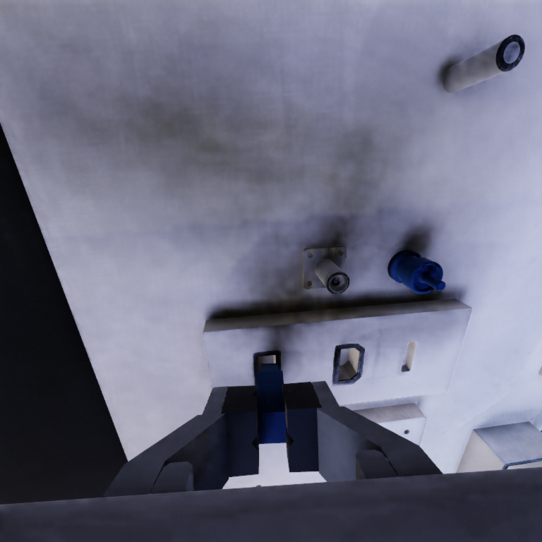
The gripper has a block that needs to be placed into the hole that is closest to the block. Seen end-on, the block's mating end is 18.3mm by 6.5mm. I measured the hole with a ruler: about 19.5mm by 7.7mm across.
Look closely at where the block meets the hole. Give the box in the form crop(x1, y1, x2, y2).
crop(190, 330, 370, 510)
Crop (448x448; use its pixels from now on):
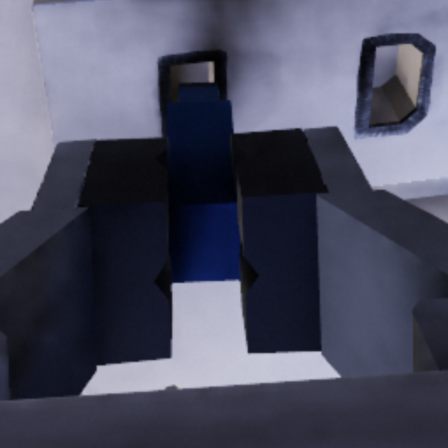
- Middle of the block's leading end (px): (199, 137)
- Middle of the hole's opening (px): (193, 107)
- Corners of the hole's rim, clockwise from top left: (169, 65), (214, 60), (216, 146), (174, 151)
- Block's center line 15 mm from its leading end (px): (201, 189)
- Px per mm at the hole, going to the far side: 4.4
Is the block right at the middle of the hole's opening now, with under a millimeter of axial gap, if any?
No
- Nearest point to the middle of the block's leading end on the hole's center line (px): (197, 138)
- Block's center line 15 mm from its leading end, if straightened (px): (210, 220)
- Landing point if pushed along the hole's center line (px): (195, 106)
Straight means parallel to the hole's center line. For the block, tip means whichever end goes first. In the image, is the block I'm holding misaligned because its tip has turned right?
Yes
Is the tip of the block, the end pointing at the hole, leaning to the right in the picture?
Yes
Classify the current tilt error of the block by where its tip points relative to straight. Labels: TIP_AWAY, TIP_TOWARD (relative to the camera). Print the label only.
TIP_AWAY
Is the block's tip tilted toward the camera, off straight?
No.
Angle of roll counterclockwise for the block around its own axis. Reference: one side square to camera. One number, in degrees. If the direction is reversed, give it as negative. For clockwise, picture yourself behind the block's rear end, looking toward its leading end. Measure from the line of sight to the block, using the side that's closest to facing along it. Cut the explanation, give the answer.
-1
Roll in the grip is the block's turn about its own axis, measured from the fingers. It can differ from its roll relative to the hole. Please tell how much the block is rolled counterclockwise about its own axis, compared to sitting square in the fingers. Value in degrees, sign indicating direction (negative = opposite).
-1
